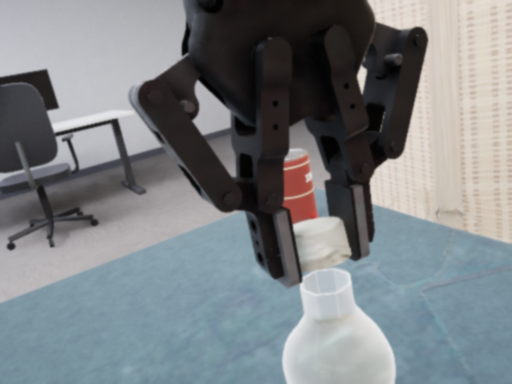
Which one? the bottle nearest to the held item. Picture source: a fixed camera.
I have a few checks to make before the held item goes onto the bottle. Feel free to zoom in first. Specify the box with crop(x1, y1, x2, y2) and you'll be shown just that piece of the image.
crop(270, 200, 390, 320)
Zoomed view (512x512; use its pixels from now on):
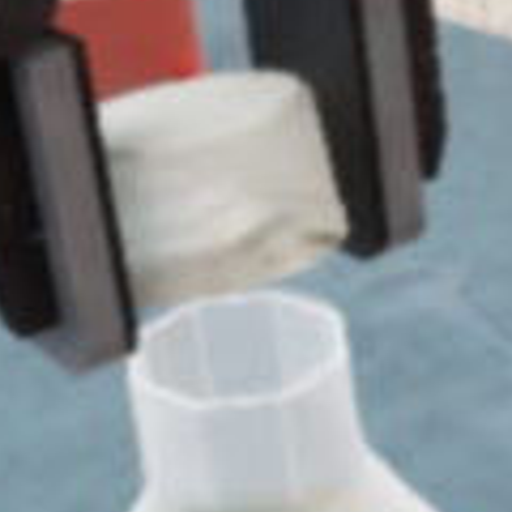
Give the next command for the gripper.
Swing the held item's rear end 4 degrees right and 10 degrees closer to the camera, pivoting on its bottom. Shift the held item 1.5 mm right and 2.5 mm closer to the camera. Then slide it straight on.
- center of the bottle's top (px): (236, 348)
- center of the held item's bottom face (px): (207, 253)
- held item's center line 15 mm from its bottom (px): (176, 126)
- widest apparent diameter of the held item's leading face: 281 px
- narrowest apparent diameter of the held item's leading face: 84 px
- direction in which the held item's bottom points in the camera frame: [0.25, 0.96, 0.12]
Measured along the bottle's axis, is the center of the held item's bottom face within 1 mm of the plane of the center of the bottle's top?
no
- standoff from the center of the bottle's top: 10.9 mm
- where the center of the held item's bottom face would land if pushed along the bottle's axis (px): (221, 338)
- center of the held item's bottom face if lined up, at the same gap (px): (222, 261)
